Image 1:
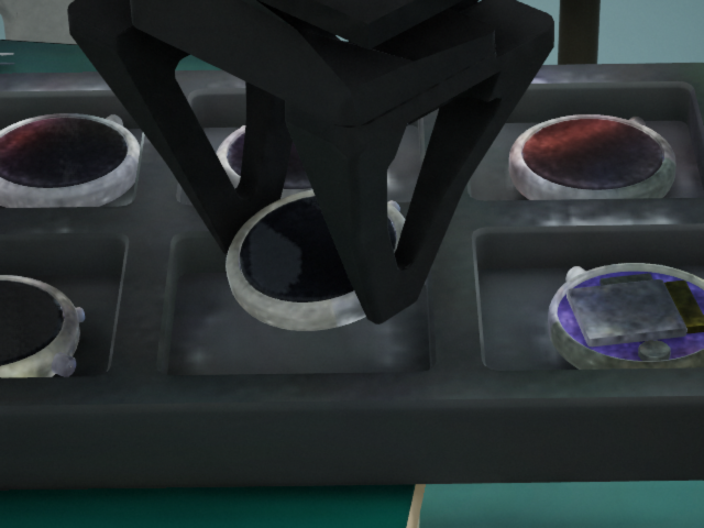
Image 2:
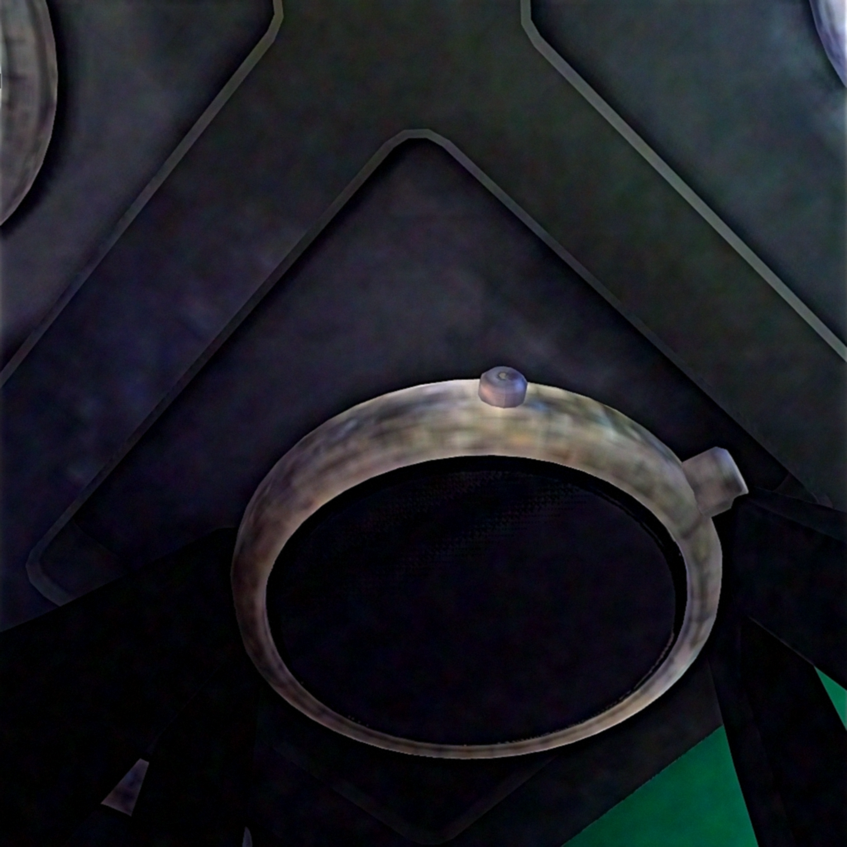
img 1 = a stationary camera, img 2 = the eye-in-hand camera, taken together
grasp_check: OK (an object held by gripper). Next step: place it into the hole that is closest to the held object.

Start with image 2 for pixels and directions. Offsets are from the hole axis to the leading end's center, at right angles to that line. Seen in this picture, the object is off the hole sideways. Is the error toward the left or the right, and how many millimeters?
Toward the right, 4.9 mm
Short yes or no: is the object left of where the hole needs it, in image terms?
No
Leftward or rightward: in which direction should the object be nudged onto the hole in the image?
Leftward
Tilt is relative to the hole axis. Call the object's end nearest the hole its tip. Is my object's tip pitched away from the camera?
No.
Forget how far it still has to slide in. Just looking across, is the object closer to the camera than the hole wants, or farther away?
closer
